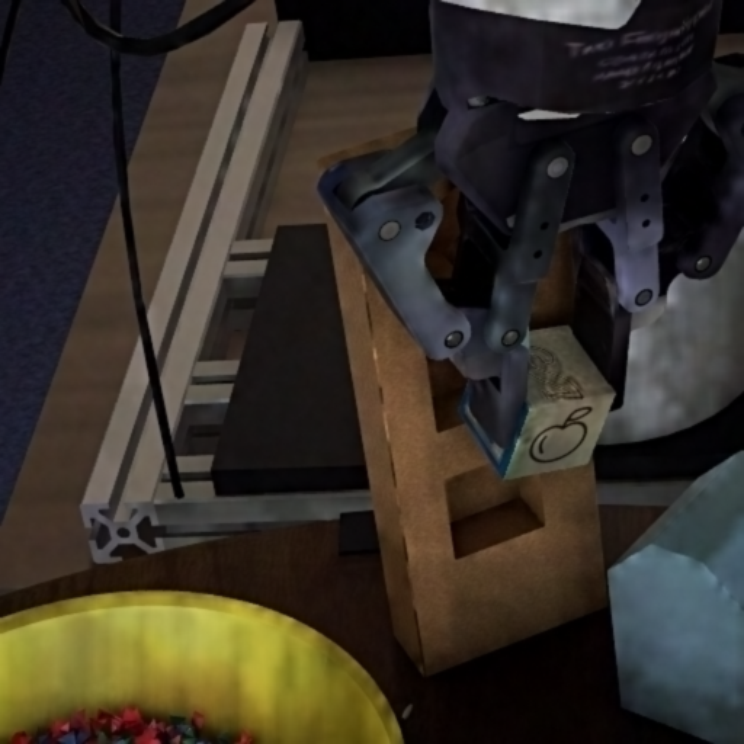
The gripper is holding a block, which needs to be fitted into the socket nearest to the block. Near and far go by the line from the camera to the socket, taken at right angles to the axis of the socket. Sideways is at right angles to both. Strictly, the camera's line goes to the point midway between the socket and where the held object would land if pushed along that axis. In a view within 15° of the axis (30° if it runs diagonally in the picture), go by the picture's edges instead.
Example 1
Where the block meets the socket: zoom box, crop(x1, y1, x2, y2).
crop(390, 210, 640, 460)
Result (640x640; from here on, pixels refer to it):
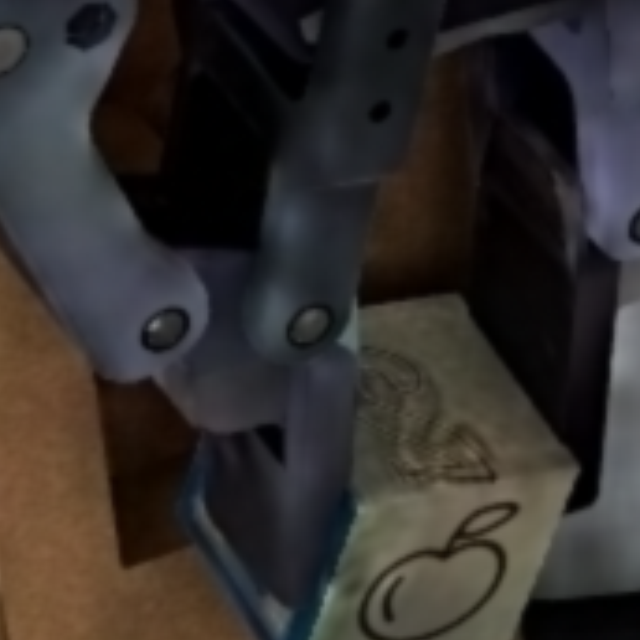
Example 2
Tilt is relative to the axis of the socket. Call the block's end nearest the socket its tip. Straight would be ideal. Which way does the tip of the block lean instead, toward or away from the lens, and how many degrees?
Toward the lens, 14°
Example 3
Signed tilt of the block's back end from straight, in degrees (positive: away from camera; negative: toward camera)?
+14°
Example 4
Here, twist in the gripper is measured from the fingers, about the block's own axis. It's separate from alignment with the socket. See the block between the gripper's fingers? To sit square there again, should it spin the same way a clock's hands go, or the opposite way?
It should spin the opposite way to a clock's hands, by 10°.
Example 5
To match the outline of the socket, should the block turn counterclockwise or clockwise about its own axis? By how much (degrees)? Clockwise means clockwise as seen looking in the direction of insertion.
15 deg counterclockwise
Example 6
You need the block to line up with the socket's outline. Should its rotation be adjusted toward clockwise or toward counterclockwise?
It should be adjusted toward counterclockwise.
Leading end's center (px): [314, 401]
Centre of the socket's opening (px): [228, 417]
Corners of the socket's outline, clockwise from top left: [90, 350], [337, 262], [362, 483], [121, 571]
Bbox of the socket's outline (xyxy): [90, 262, 362, 571]
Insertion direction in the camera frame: [-0.39, -0.48, 0.78]
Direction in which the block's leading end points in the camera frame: [-0.42, -0.68, 0.60]
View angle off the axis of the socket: 40 deg
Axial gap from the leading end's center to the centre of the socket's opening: 5.8 mm
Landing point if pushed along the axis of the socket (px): [292, 377]
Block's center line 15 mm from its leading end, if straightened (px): [372, 465]
